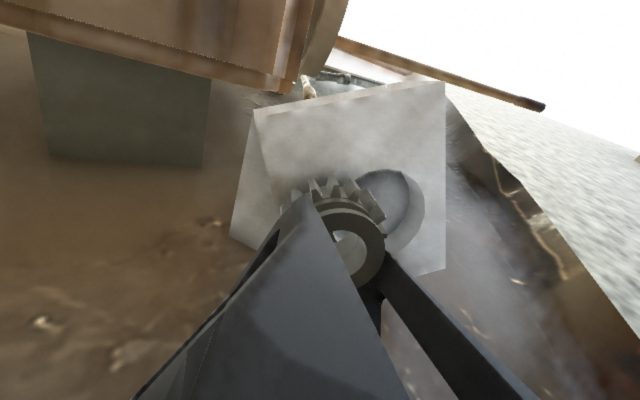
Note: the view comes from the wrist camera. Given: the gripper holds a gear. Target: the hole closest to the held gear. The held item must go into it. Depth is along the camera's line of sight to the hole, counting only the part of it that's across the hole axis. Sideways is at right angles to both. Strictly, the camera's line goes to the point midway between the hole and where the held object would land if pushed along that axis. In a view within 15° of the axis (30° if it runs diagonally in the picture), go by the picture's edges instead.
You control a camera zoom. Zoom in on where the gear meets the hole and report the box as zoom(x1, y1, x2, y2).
zoom(150, 20, 500, 370)
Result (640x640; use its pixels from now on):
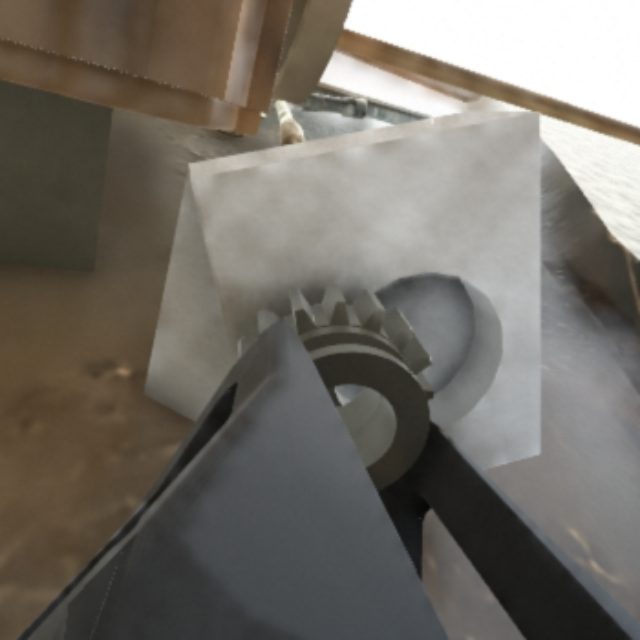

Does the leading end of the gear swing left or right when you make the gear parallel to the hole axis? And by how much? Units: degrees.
5° left

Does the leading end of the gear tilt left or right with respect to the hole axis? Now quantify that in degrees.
5° right

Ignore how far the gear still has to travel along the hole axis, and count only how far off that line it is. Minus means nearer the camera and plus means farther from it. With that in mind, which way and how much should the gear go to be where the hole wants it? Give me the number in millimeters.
+12.6 mm
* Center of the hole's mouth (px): [419, 360]
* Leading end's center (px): [326, 371]
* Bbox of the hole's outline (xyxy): [332, 273, 502, 437]
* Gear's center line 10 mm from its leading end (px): [334, 395]
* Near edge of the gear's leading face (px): [271, 301]
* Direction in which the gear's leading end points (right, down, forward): [-0.12, -0.39, 0.91]
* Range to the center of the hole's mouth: 12.5 cm
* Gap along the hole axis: 2.3 mm
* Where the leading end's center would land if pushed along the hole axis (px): [324, 367]
